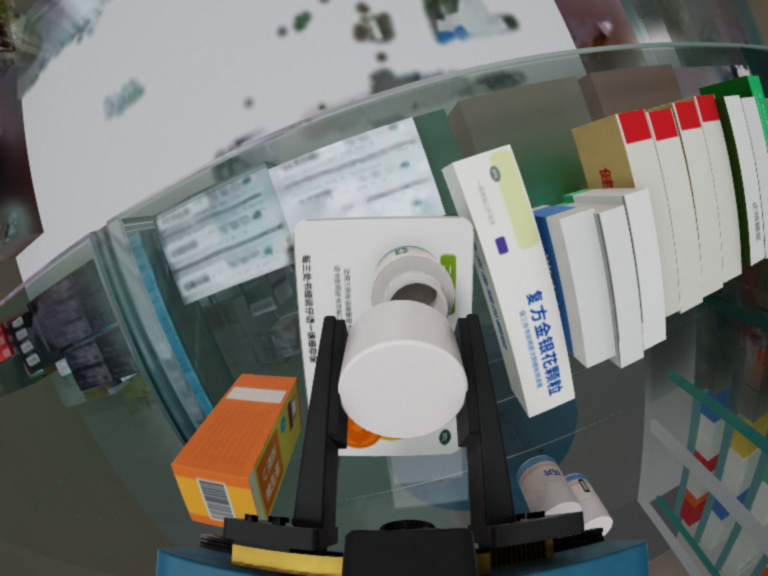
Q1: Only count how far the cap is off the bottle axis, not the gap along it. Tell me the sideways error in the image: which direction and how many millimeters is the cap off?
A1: Left, 8.3 mm

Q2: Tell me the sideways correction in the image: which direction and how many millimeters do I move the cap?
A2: Right, 8.3 mm

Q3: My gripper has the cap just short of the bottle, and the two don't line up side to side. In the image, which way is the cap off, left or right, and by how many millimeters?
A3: Left, 8.3 mm

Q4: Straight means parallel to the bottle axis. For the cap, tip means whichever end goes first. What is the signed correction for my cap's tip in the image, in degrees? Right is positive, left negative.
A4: -2°

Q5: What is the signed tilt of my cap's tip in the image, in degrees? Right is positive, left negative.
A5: 2°

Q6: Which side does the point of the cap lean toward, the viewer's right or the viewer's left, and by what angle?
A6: The viewer's right, 2°

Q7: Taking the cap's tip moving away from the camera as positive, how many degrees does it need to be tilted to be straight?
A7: 11°

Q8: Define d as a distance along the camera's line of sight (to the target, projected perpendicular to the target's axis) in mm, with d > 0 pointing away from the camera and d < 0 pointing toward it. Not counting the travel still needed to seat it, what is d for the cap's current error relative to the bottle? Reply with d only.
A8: 7.1
